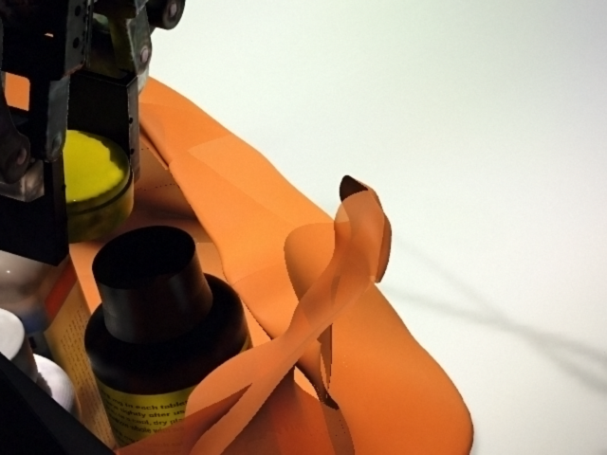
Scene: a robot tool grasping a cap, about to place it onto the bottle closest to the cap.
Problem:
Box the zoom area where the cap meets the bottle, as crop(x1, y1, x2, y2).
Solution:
crop(0, 80, 300, 380)
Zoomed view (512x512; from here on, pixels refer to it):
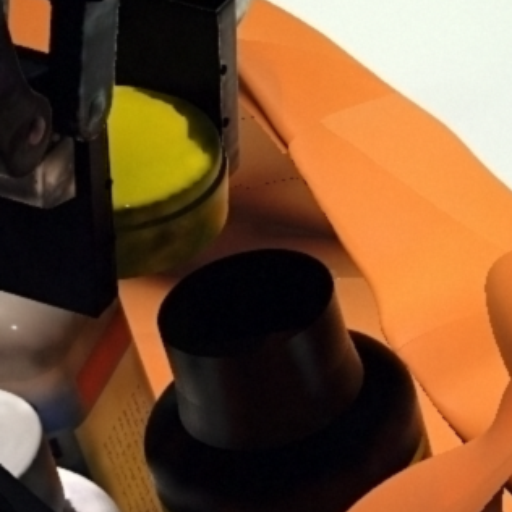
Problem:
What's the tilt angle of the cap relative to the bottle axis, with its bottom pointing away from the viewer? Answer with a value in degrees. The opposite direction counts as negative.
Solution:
3
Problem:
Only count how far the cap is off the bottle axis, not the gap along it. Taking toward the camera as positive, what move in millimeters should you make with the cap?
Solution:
12.3 mm
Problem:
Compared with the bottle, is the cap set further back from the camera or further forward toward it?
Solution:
Further back
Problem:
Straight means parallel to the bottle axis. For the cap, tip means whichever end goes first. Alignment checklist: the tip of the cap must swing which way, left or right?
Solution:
right
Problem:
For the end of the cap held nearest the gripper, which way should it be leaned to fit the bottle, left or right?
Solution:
left
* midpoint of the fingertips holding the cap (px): [119, 231]
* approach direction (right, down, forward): [0.19, 0.81, 0.56]
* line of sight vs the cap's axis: 55°
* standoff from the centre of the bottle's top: 17.6 mm
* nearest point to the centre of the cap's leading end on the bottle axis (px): [221, 220]
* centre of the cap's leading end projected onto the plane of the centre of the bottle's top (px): [138, 293]
